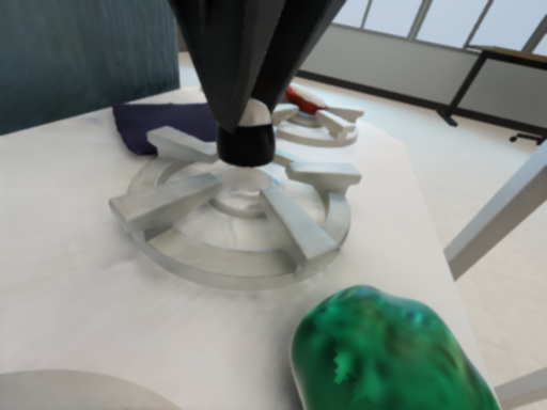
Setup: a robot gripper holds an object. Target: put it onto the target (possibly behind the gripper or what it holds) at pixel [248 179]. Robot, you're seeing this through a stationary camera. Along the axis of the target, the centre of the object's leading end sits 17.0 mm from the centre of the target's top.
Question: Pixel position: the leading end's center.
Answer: (244, 157)
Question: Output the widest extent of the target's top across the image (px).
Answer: 59
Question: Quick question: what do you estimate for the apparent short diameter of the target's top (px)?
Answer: 32
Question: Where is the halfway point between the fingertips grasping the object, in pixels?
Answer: (241, 118)
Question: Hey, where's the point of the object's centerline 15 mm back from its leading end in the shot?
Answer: (244, 128)
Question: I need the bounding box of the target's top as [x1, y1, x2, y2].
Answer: [218, 164, 276, 197]
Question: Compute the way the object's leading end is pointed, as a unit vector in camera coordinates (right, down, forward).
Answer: [-0.05, 0.86, 0.50]
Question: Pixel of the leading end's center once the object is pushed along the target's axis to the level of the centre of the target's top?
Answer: (242, 183)
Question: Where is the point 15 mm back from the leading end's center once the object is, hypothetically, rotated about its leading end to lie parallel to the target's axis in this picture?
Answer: (247, 130)
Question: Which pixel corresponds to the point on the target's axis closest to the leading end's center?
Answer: (251, 153)
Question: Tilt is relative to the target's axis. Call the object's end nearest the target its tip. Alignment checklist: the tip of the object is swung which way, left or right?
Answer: right
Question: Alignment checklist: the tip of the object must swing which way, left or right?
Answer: left
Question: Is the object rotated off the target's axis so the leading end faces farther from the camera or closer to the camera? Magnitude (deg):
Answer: 8.6 deg closer
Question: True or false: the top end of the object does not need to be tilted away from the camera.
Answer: True
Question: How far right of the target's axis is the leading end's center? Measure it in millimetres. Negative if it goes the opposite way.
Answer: -3
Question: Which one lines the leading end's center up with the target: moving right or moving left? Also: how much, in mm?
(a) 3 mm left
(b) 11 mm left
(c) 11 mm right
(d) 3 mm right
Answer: d
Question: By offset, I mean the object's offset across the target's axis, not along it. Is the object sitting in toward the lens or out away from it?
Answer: in
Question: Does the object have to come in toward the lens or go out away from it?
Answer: out
